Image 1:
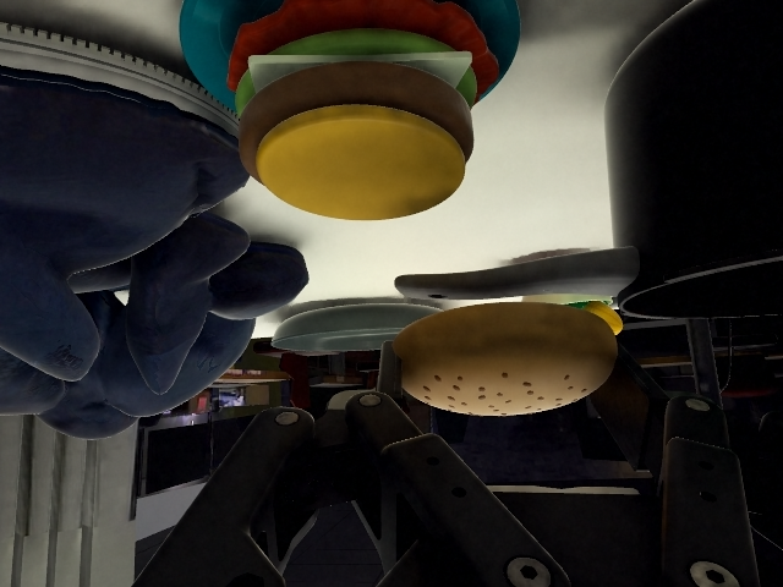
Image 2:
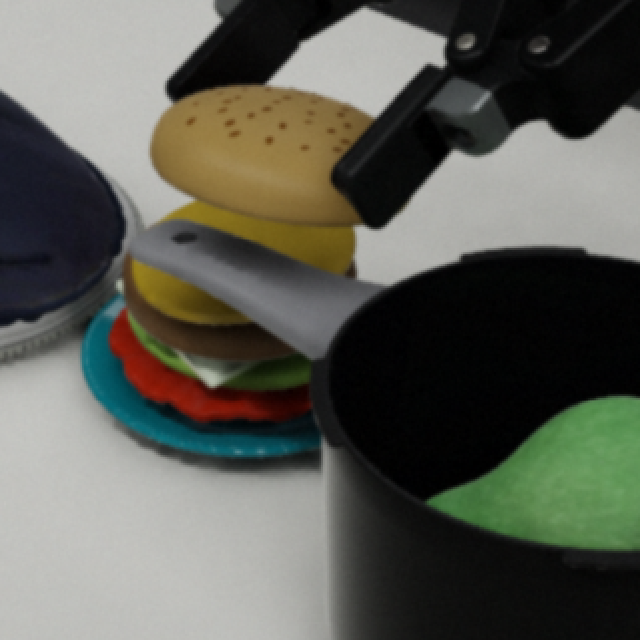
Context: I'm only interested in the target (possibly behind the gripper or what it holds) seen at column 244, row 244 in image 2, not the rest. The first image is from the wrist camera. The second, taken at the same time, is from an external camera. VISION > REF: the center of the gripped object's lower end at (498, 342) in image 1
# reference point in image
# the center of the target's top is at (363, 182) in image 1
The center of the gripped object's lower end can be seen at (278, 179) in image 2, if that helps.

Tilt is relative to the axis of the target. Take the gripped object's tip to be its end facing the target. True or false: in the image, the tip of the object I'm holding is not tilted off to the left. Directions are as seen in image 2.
False
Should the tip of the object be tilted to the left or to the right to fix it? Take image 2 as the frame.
The tip should be tilted to the right.
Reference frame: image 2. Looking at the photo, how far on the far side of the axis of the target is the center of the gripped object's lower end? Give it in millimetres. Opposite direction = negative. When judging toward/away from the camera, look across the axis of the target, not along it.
-43
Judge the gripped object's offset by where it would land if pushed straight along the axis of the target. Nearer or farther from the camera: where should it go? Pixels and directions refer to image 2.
farther
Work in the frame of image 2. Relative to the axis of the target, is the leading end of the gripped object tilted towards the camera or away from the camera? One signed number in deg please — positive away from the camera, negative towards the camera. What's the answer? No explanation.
-12
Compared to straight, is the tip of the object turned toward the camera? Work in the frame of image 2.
Yes
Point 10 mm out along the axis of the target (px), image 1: (365, 214)
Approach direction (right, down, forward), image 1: [-0.06, -0.98, 0.19]
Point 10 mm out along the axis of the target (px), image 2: (244, 215)
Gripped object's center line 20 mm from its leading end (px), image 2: (292, 105)
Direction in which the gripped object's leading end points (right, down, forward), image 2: [-0.14, 0.90, 0.41]
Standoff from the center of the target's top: 48 mm
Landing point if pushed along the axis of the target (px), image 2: (275, 330)
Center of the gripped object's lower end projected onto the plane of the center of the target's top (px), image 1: (484, 199)
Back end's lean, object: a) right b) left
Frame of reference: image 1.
b
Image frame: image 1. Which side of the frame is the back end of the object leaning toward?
Left
